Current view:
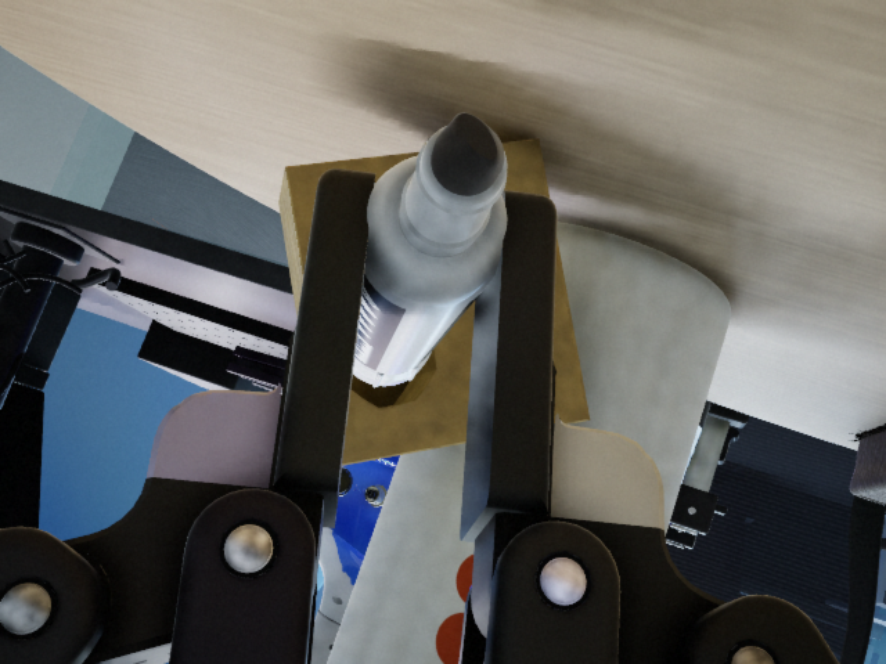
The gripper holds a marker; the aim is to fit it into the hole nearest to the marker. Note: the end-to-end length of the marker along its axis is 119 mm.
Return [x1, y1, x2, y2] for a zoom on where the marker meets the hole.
[220, 210, 540, 530]
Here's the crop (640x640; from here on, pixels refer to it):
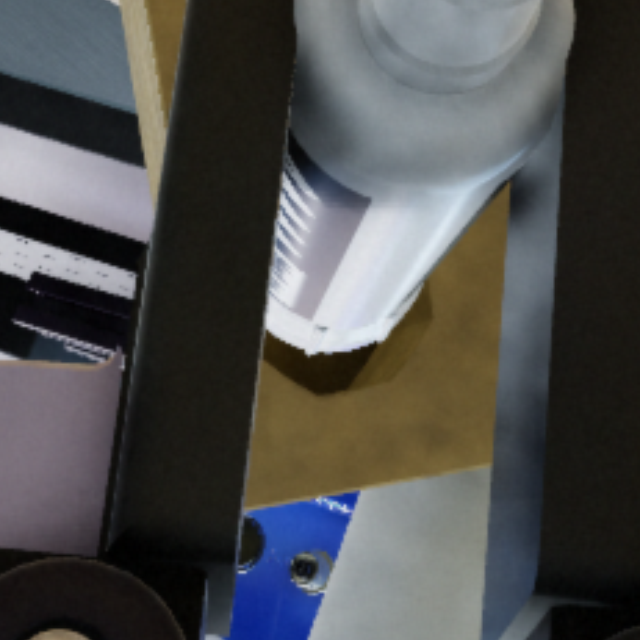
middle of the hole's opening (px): [337, 298]
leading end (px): [328, 260]
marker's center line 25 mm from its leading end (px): [347, 219]
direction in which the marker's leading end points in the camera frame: [-0.13, 0.15, 0.98]
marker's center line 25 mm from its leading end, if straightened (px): [370, 233]
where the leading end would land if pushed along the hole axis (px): [283, 288]

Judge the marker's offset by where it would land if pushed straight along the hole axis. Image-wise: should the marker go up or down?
Down

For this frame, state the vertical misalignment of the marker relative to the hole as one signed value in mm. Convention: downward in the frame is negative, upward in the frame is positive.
+1 mm

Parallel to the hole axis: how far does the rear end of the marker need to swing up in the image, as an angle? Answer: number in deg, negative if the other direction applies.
-3

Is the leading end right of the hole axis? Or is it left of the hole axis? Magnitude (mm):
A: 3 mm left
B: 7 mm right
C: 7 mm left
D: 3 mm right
C

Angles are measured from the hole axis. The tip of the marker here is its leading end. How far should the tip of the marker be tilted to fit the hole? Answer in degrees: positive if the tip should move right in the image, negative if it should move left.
-5°

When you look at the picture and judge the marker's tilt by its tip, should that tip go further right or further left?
The tip should go further left.
